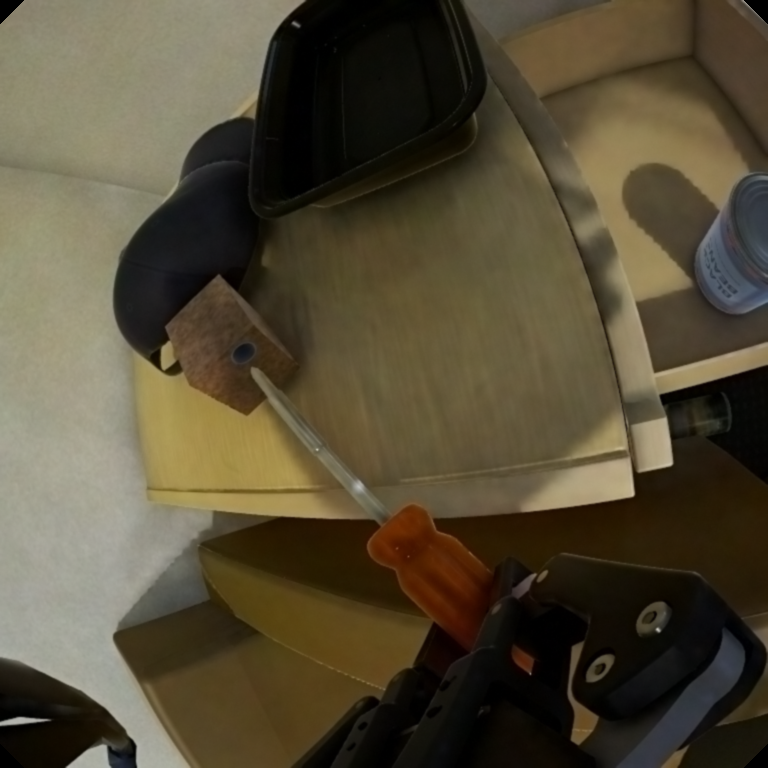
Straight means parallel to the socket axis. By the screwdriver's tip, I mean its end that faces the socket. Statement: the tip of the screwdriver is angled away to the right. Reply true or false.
false
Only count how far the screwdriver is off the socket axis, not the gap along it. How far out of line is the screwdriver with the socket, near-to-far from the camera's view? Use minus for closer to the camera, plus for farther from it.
-5.2 mm
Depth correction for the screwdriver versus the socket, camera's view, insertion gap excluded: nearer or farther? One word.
farther
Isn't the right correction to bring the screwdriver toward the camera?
No
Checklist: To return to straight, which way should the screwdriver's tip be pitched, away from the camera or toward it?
The tip should be pitched 2° away from the camera.
